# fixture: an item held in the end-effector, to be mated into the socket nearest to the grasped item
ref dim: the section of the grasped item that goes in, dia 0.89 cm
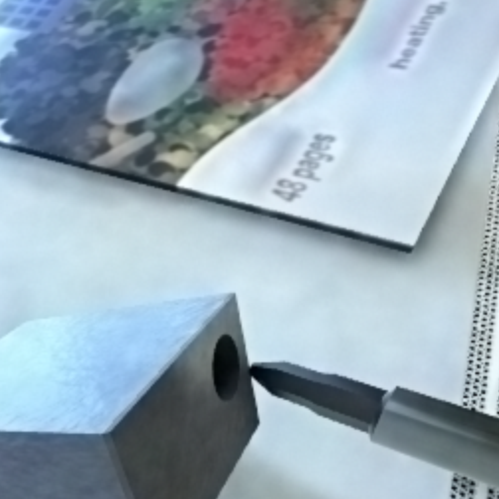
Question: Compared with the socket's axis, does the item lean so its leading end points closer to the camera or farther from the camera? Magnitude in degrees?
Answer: 1° closer
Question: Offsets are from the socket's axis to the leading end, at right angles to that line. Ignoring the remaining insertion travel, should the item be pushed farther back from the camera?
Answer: No.
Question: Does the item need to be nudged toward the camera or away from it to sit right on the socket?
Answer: Toward it
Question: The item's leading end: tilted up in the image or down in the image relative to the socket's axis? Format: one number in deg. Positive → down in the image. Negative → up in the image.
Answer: -21
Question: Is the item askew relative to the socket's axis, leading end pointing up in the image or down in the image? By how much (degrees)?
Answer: 21° up
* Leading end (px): (251, 368)
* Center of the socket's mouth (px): (226, 368)
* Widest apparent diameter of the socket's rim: 68 px
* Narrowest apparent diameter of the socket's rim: 27 px
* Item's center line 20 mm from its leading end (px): (372, 410)
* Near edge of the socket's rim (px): (212, 369)
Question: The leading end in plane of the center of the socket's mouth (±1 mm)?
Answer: Yes
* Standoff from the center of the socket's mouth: 0.4 mm
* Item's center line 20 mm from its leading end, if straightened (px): (383, 362)
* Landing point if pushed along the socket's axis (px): (248, 368)
